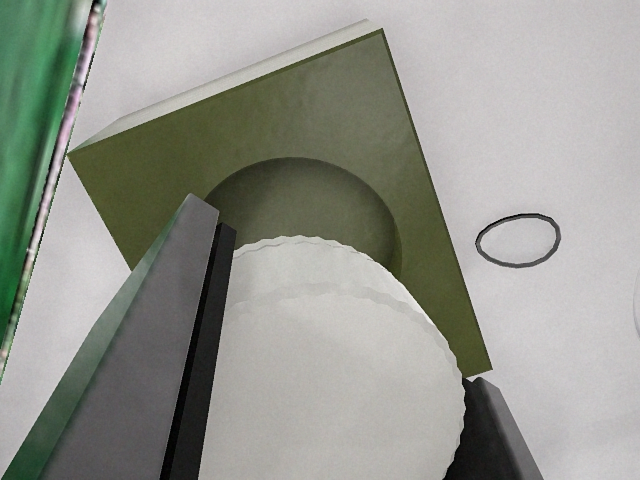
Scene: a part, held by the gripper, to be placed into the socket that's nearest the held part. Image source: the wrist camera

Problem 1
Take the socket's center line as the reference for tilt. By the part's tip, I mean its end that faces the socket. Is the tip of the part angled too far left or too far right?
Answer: Too far left
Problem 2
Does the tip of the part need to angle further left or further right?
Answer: Further right
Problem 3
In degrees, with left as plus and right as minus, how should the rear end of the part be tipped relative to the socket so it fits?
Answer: +10.0°
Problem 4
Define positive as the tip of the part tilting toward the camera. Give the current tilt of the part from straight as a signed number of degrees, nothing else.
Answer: -5.7
